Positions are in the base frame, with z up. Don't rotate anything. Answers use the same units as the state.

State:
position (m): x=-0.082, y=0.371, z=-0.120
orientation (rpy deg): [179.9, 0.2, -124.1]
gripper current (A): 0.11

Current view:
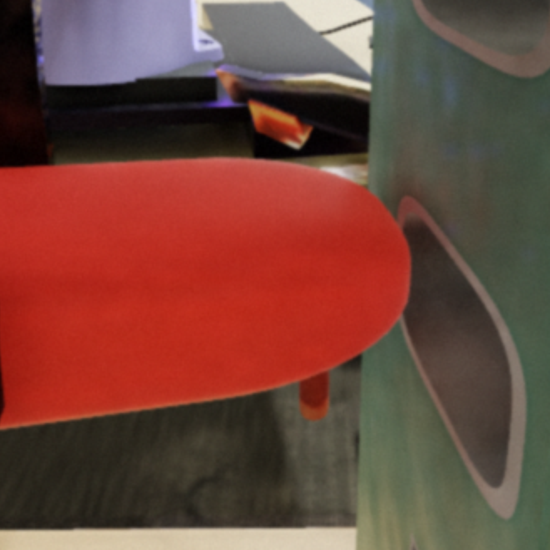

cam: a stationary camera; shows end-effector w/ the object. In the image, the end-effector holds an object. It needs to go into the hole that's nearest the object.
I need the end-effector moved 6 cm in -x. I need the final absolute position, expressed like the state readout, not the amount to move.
x=-0.142, y=0.371, z=-0.120
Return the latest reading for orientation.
[179.9, 0.2, -124.1]
